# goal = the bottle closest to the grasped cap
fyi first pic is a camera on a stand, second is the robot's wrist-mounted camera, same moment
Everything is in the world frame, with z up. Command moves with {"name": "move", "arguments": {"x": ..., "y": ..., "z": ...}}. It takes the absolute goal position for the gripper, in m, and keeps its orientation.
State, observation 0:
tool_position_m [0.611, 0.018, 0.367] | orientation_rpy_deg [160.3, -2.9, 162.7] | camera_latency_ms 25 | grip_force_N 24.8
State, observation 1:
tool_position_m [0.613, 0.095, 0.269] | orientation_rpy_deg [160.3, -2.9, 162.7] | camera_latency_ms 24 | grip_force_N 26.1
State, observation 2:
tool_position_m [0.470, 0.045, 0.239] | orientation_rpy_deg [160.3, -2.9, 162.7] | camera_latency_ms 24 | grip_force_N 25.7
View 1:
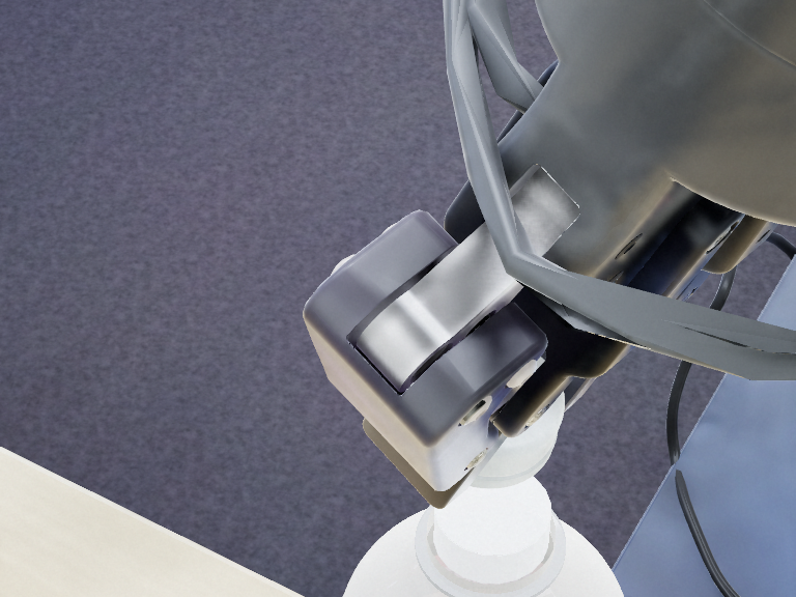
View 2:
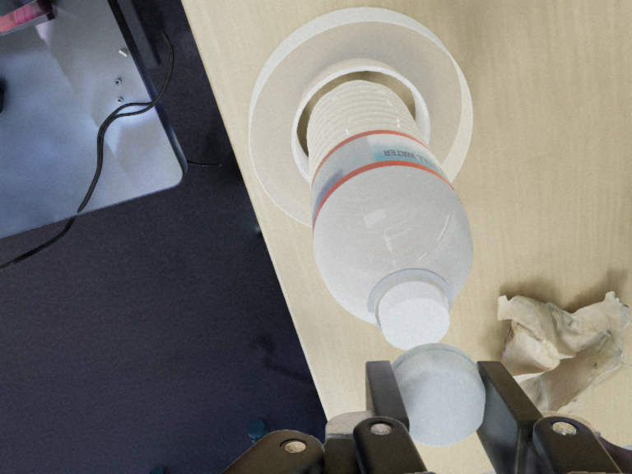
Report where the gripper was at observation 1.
[0.613, 0.095, 0.269]
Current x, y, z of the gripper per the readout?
[0.470, 0.045, 0.239]
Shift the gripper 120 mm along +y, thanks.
{"name": "move", "arguments": {"x": 0.470, "y": 0.165, "z": 0.239}}
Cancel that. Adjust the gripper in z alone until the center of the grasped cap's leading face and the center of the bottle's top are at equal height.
{"name": "move", "arguments": {"x": 0.470, "y": 0.045, "z": 0.216}}
